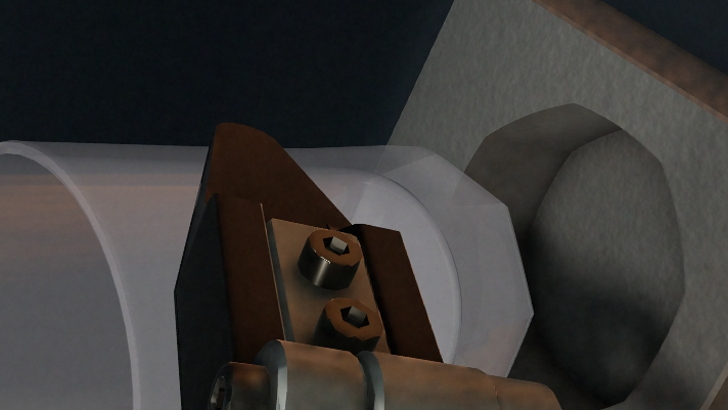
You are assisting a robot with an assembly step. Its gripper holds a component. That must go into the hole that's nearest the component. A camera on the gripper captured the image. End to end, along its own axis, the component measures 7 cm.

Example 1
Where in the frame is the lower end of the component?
(433, 284)
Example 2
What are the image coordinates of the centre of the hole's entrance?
(550, 259)
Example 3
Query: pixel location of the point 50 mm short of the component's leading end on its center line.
(161, 337)
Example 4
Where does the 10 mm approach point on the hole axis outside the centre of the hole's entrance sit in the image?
(505, 256)
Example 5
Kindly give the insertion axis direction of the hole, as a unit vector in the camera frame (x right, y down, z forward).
[0.70, 0.13, 0.71]
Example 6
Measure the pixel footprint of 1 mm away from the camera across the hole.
5.3
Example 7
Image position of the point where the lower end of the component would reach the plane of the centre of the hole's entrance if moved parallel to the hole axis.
(447, 285)
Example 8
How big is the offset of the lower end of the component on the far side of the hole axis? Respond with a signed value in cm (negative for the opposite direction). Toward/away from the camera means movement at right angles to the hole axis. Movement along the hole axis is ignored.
2.0
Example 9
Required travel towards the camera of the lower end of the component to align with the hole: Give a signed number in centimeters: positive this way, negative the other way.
2.0
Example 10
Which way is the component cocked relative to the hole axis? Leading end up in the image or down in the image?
up
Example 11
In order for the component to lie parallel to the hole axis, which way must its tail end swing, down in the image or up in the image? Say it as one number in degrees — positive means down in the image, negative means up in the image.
-9
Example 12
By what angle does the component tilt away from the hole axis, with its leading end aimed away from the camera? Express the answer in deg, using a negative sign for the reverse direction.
1
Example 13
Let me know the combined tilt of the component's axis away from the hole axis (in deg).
9°
